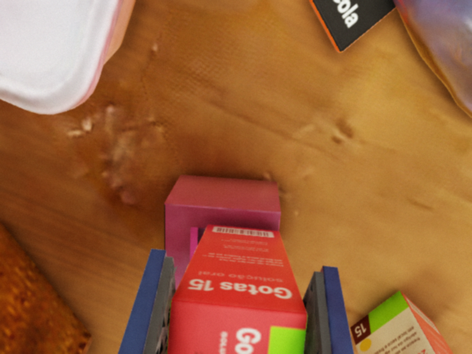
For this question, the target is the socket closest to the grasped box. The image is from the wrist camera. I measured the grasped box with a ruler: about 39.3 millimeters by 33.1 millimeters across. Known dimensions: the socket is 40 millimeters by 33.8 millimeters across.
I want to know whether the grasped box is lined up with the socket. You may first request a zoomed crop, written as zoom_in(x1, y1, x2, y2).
zoom_in(120, 134, 340, 354)
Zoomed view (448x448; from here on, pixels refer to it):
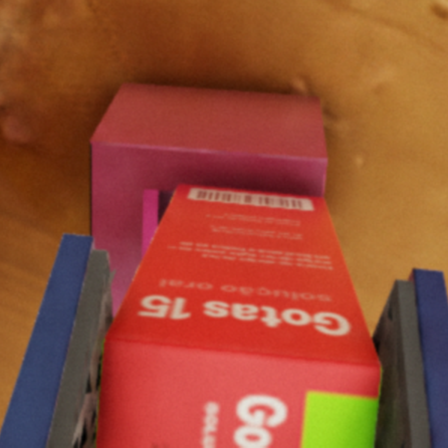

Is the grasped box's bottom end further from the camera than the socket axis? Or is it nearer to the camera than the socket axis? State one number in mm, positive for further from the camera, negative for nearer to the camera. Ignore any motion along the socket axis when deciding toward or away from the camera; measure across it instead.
-4.4
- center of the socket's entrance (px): (212, 270)
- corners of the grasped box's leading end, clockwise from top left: (177, 182), (325, 197), (307, 365), (163, 351)

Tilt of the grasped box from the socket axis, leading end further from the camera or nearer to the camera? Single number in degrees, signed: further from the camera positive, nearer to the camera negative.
13.7

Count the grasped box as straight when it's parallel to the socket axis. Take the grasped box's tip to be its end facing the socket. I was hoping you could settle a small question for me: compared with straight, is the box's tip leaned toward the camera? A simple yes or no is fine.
No
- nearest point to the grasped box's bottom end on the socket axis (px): (209, 287)
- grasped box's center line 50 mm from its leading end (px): (236, 372)

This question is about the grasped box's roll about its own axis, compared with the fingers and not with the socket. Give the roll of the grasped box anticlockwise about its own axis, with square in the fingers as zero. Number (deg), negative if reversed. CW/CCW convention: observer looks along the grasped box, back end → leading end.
0.7
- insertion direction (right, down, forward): [0.05, -0.32, 0.94]
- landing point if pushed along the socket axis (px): (244, 258)
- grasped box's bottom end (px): (243, 275)
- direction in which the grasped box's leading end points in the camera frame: [0.03, -0.09, 1.00]
